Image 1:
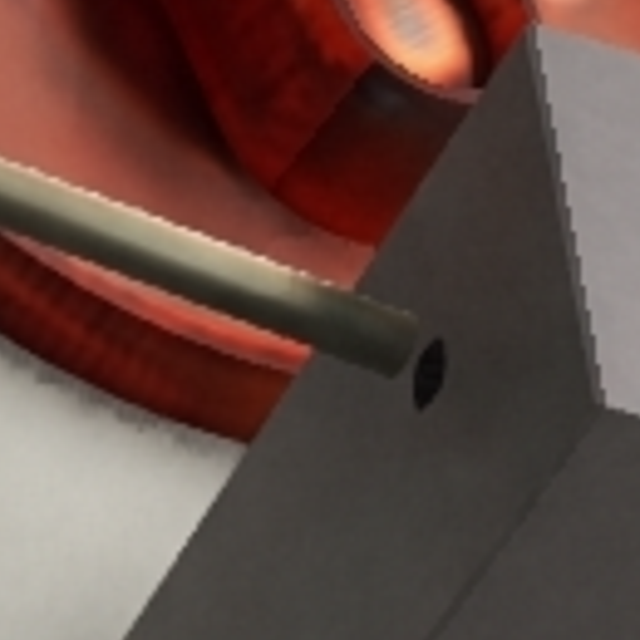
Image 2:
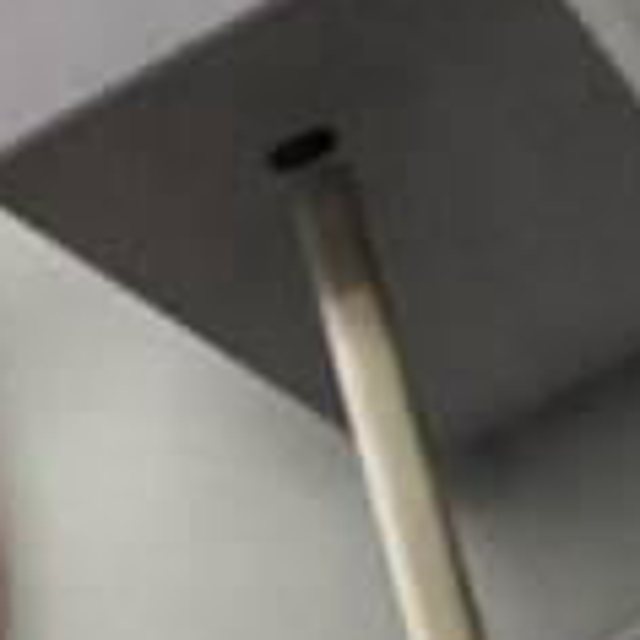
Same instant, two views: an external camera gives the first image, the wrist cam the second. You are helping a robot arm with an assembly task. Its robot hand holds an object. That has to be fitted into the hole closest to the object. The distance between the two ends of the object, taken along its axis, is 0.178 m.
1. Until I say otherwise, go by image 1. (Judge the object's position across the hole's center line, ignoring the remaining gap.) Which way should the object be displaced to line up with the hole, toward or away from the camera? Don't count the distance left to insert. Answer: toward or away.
away
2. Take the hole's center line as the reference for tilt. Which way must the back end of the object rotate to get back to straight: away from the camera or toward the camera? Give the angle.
Toward the camera, 4°
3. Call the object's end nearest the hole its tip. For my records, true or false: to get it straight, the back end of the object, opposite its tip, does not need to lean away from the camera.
True
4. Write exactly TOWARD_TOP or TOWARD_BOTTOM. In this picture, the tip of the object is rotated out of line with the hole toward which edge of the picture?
TOWARD_BOTTOM
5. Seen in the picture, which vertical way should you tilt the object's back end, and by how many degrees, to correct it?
Down, 6°
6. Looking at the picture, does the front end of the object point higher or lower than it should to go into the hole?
lower
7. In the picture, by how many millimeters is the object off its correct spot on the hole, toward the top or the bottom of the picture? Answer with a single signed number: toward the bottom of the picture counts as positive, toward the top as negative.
-1 mm
